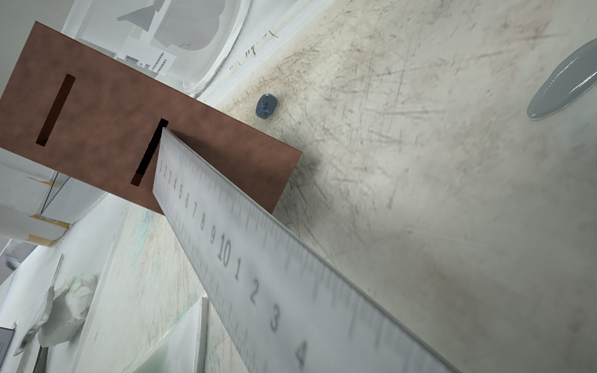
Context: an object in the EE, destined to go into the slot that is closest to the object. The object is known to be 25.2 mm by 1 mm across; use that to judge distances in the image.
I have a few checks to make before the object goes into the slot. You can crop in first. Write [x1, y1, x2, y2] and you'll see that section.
[70, 110, 210, 250]
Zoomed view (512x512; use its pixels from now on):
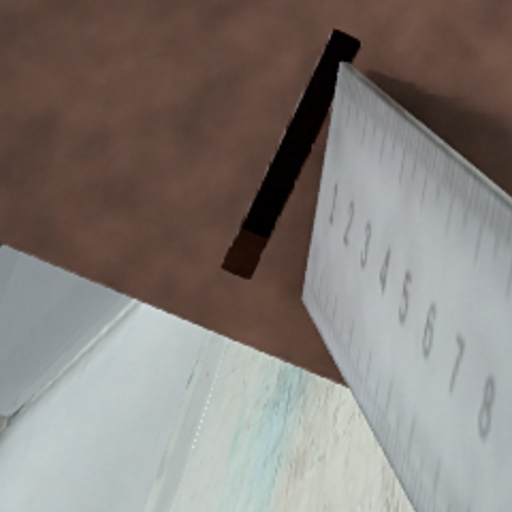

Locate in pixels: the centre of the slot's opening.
(291, 155)

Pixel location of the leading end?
(325, 182)

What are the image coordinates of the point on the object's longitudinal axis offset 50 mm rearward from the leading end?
(412, 296)

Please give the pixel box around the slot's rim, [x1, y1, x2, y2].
[219, 27, 362, 281]

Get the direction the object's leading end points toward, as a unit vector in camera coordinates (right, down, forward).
[-0.38, -0.23, 0.90]

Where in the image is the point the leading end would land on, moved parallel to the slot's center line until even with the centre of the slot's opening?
(325, 180)

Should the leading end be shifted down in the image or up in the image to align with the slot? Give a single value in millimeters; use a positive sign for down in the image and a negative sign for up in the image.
-2.7

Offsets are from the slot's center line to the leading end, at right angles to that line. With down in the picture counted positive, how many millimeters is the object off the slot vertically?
2.7 mm

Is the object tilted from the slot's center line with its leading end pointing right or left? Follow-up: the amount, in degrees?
left, 9 deg

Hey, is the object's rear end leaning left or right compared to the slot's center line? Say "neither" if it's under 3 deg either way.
right

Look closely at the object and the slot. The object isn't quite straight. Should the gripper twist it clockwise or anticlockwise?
clockwise

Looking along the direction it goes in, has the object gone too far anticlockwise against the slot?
Yes

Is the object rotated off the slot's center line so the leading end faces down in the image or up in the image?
up

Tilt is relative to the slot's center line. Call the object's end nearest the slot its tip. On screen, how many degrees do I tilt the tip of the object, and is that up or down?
4°, down
